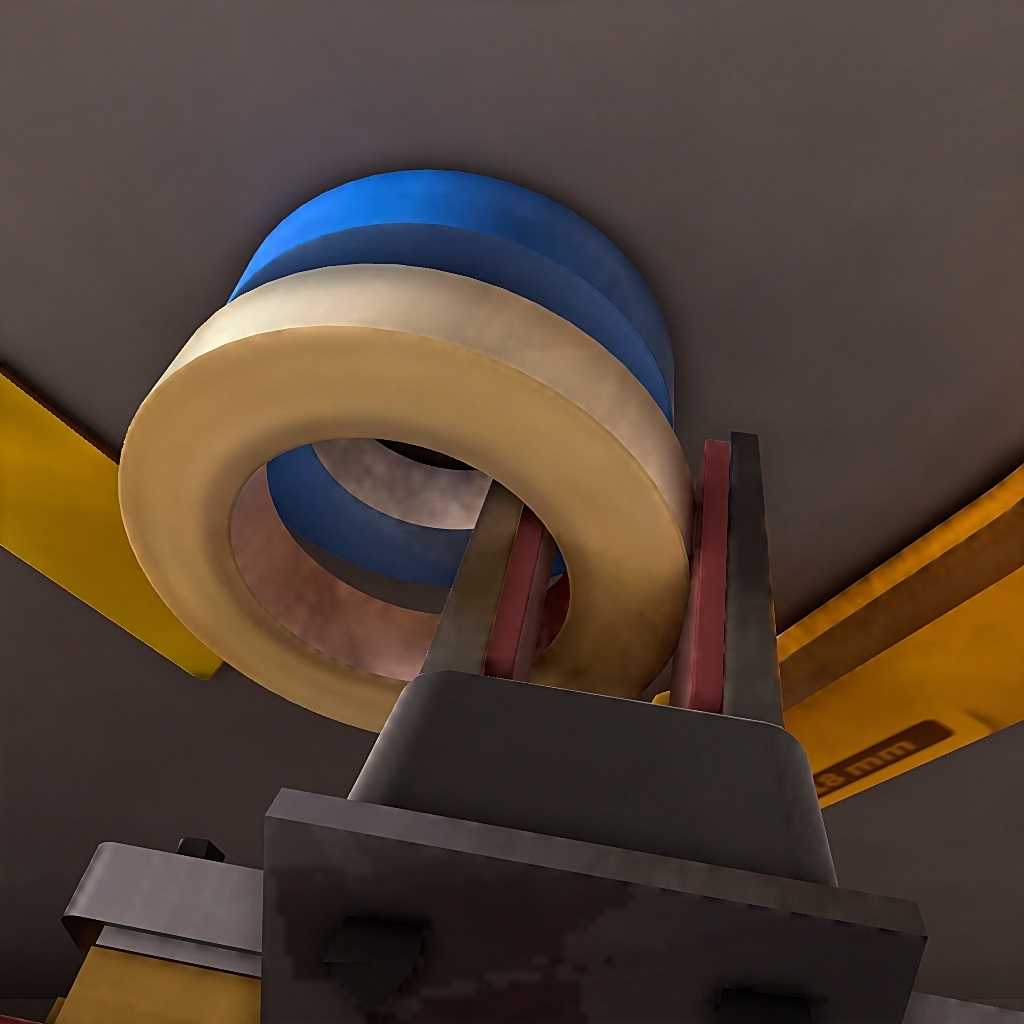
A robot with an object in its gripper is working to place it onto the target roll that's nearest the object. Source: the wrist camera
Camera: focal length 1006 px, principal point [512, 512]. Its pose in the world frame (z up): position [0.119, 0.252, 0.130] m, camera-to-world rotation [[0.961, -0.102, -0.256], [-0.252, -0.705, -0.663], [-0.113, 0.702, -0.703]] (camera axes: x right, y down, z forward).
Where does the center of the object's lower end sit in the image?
[422, 505]
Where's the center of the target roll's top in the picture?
[437, 436]
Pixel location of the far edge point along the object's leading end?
[382, 661]
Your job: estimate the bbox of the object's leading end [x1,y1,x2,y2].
[161, 263, 695, 677]
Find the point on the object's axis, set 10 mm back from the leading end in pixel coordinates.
[404, 558]
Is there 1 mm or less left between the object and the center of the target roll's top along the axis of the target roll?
No
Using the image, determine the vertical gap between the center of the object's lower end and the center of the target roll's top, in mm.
19.9 mm
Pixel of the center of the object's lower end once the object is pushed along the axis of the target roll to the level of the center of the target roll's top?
[446, 412]
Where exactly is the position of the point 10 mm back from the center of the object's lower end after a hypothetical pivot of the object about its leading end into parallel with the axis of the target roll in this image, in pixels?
[409, 560]
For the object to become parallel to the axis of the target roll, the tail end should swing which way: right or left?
Right
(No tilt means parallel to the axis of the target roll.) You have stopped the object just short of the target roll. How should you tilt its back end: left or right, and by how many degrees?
Right, 4°
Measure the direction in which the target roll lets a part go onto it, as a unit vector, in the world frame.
[0.00, 0.00, -1.00]
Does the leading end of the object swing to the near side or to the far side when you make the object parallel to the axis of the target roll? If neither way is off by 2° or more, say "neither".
neither
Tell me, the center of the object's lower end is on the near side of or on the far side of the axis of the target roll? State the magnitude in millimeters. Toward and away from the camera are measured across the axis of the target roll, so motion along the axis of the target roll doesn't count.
Near side, 5.0 mm
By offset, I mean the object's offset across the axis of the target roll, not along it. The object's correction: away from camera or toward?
Away from the camera.
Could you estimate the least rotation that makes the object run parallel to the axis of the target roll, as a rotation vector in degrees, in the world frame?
[3, 3, 0]
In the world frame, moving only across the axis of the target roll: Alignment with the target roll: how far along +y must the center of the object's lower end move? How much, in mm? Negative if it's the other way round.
-4.2
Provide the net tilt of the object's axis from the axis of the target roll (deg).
4°
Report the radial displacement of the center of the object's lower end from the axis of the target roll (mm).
5.0 mm
